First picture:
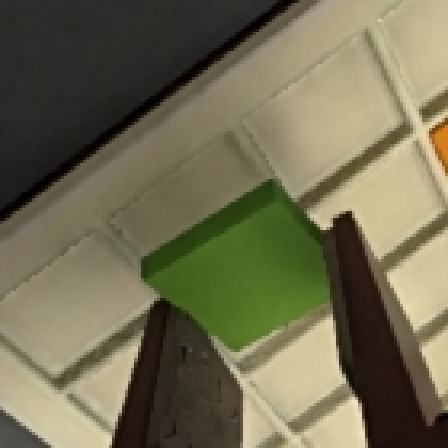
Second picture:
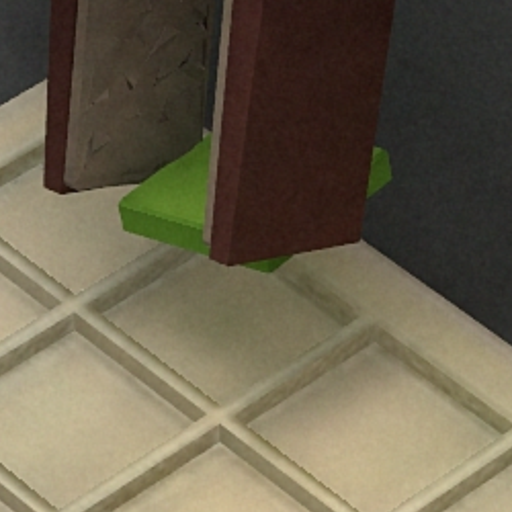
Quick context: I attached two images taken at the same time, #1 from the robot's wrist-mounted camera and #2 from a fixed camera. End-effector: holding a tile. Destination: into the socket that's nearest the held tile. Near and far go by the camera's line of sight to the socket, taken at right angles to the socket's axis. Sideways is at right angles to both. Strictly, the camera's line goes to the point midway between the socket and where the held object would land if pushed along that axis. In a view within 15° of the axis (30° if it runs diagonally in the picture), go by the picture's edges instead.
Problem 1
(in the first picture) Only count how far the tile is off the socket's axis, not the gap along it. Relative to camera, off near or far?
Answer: Near
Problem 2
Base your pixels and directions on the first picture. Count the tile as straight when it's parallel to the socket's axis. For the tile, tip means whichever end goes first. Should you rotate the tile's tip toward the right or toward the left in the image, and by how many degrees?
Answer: Toward the left, 16°
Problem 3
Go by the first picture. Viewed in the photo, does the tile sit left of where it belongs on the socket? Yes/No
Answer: No
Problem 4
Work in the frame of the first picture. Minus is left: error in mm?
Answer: 2.5 mm
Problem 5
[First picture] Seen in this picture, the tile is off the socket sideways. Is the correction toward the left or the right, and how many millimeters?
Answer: Toward the left, 2.5 mm
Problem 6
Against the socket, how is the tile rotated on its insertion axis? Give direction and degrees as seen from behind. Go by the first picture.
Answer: Anticlockwise 9°
